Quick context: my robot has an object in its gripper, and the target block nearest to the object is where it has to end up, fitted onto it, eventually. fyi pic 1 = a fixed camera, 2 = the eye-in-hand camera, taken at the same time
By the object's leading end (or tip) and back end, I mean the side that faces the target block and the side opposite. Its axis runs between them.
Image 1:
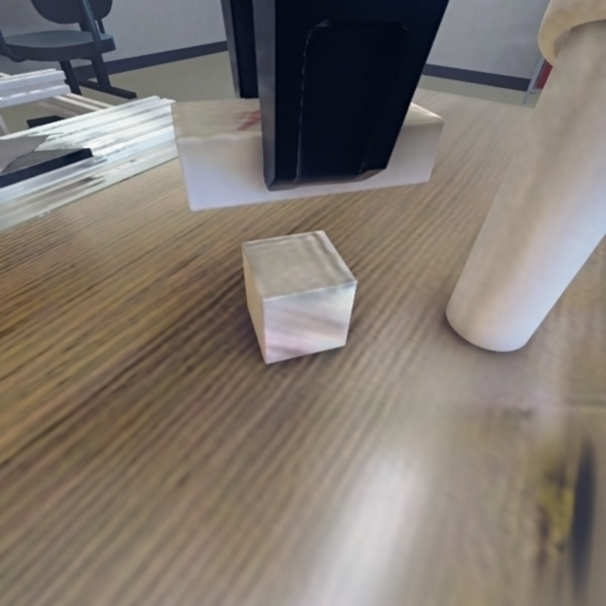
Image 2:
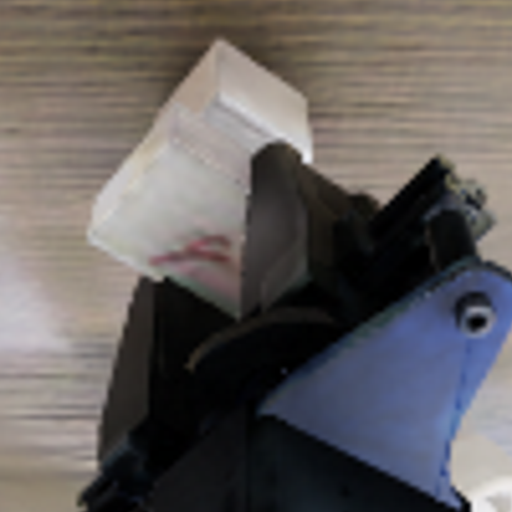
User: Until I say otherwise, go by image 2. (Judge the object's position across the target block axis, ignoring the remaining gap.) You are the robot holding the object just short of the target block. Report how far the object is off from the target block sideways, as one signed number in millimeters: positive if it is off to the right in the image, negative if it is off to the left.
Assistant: +4.7 mm
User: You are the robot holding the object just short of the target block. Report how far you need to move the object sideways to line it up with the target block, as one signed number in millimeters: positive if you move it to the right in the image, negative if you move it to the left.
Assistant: -4.7 mm
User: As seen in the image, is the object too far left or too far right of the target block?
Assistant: Too far right
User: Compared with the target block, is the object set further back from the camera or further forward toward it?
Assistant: Further forward
